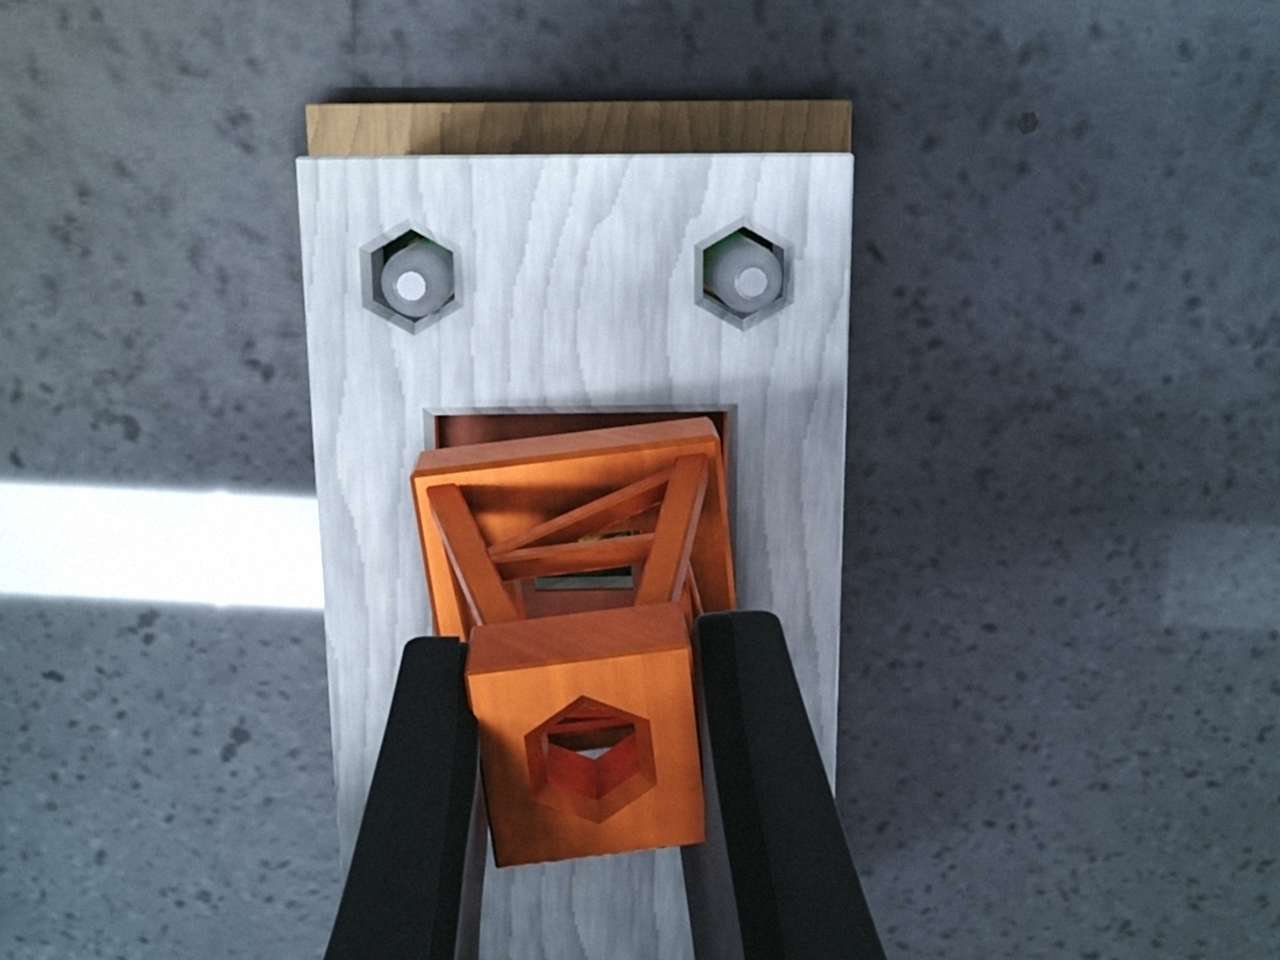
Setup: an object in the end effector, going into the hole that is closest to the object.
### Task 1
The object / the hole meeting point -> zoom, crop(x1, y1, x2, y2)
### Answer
crop(260, 360, 770, 870)
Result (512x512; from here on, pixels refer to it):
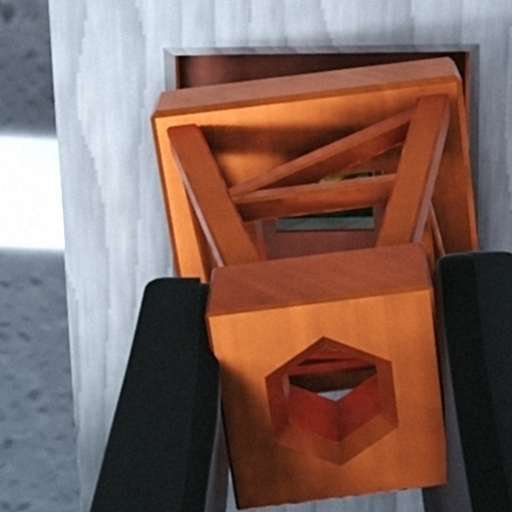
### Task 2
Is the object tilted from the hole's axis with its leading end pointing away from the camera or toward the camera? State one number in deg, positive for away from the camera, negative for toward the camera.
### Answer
-3
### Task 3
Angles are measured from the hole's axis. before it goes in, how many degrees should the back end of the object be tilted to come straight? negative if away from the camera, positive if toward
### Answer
+3°
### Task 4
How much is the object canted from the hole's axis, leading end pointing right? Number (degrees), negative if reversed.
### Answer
-1
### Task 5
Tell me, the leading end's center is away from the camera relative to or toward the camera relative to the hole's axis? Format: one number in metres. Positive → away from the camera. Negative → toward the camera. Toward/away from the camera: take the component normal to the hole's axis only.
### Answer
0.000
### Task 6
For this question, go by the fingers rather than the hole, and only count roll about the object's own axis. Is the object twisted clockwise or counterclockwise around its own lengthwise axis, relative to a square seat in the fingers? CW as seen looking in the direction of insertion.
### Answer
counterclockwise
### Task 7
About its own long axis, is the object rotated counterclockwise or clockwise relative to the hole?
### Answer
counterclockwise
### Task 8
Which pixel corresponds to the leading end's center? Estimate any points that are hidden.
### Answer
[323, 210]
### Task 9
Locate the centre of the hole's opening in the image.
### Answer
[324, 197]
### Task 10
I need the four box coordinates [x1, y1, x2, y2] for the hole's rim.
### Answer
[168, 48, 475, 340]
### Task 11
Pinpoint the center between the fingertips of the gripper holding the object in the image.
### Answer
[332, 291]
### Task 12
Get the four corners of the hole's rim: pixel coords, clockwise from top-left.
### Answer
[168, 52], [475, 48], [472, 333], [180, 340]
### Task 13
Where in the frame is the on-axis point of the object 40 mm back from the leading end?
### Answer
[332, 395]
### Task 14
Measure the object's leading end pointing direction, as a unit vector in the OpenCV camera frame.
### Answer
[-0.06, -0.29, 0.95]
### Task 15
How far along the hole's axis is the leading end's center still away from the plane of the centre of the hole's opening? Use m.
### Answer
0.005 m
